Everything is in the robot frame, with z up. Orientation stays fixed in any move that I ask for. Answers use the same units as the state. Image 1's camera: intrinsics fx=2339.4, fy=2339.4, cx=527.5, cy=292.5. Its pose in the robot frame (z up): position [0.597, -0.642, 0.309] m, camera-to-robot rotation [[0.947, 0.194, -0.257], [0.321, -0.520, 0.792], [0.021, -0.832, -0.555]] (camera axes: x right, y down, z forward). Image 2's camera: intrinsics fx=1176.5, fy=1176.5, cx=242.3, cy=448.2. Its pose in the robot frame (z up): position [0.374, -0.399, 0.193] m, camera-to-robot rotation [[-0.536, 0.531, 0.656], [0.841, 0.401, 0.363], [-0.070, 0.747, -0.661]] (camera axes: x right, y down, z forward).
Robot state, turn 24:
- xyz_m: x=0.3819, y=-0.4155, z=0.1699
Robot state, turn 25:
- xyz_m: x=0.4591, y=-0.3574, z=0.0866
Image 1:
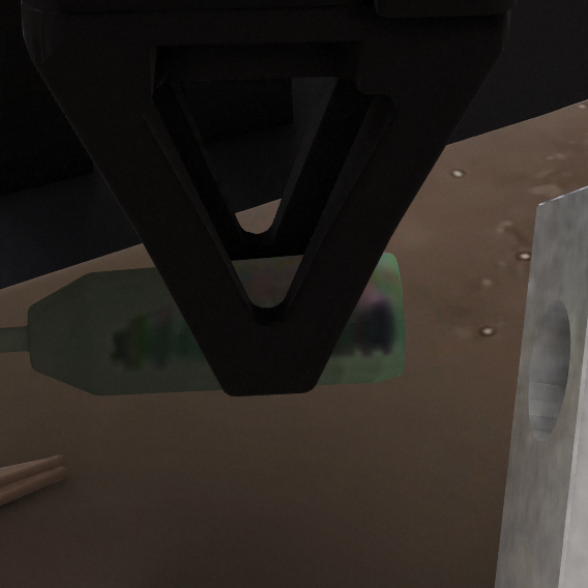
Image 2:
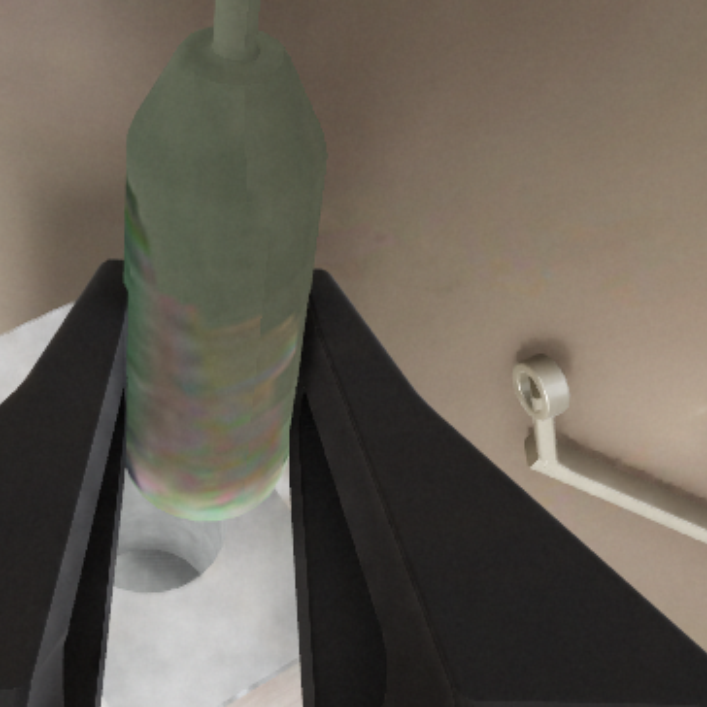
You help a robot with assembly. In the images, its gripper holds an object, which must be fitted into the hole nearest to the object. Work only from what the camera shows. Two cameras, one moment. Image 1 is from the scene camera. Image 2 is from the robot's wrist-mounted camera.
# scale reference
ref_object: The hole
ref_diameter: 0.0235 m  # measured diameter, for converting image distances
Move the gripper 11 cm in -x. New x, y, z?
x=0.3491, y=-0.3574, z=0.0866
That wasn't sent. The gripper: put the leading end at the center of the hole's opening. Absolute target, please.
x=0.4839, y=-0.3530, z=0.0785
